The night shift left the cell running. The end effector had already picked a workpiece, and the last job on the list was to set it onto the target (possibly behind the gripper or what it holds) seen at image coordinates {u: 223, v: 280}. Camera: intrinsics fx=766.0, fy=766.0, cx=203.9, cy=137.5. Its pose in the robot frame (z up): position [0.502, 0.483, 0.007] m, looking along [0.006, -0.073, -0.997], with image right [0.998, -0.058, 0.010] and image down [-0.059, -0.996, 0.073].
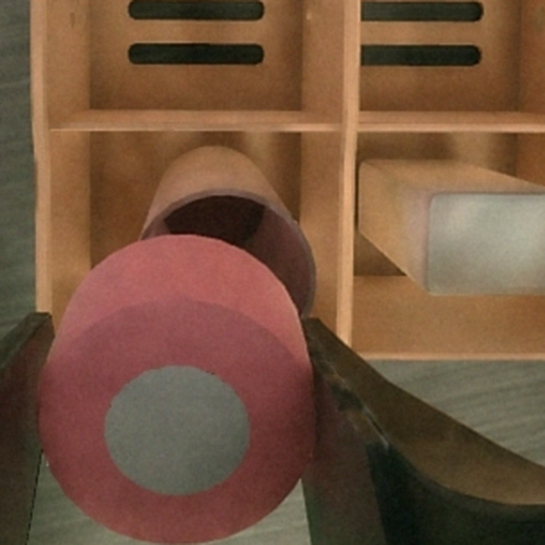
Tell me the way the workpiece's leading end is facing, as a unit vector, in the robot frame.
[0.01, 0.15, -0.99]
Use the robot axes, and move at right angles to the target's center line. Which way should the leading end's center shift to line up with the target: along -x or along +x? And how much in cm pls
+x, 0.90 cm
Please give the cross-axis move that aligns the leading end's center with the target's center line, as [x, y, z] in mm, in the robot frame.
[9.0, 4.3, 0.0]
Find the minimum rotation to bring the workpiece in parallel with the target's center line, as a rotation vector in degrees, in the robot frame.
[-9, 1, 0]
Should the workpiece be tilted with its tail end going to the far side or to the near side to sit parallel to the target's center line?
near side
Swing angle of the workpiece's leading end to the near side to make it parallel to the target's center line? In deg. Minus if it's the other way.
-9
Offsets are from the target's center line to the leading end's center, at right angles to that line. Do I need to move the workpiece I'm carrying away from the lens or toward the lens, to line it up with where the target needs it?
I need to move it toward the lens.
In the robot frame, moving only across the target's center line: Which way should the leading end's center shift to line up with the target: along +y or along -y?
+y
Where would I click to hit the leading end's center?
[181, 349]
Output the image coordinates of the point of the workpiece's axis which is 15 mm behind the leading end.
[179, 395]
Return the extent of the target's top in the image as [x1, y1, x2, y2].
[130, 188, 316, 371]
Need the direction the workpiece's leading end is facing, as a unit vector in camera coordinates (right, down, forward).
[-0.01, -0.22, 0.98]
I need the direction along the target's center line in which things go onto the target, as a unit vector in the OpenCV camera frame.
[-0.01, -0.07, 1.00]
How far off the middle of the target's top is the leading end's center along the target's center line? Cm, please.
Unclear when looking along the axis: probably 1.80 to 3.70 cm. A side view would help.
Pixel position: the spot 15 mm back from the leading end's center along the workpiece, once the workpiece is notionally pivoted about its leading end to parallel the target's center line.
[179, 382]
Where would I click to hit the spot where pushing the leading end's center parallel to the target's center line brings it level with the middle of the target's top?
[184, 302]
